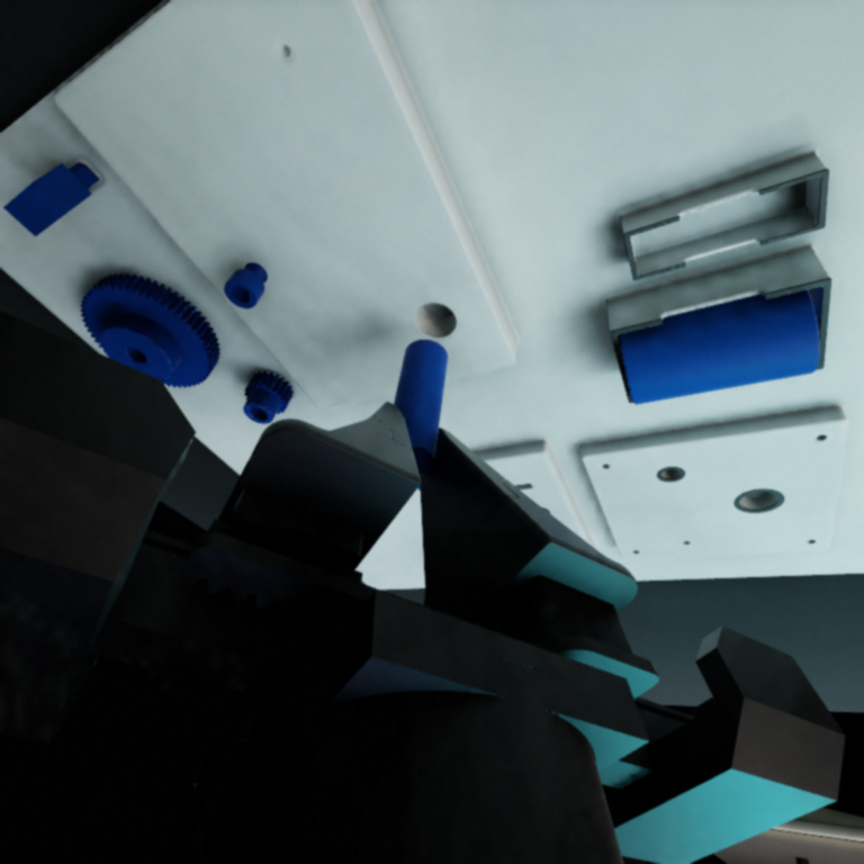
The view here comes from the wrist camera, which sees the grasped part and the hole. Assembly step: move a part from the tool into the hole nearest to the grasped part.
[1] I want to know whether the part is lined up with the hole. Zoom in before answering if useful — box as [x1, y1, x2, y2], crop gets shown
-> [340, 270, 560, 490]
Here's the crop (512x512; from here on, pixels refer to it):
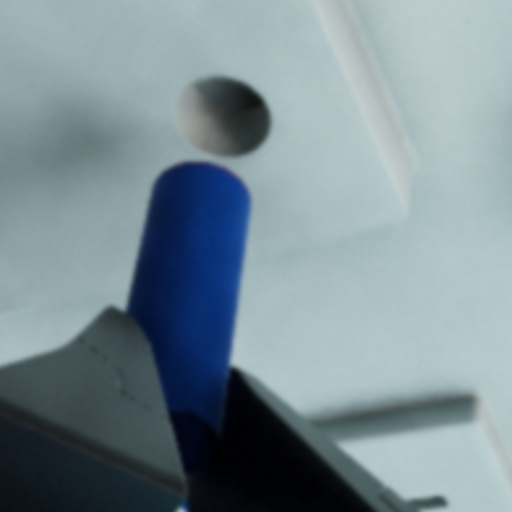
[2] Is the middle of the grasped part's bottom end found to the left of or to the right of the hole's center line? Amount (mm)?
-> 0 mm
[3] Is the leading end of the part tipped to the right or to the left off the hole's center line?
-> Left
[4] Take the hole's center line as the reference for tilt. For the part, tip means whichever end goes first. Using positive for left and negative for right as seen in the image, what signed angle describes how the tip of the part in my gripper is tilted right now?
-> 4°
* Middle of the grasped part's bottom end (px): (201, 198)
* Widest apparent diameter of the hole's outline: 98 px
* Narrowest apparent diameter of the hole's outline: 78 px
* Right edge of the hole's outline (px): (269, 131)
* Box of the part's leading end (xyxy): [151, 159, 251, 235]
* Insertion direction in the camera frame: [0.17, -0.75, 0.64]
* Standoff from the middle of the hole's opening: 21 mm
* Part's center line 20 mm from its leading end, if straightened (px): (177, 286)
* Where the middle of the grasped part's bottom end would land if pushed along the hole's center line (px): (223, 117)
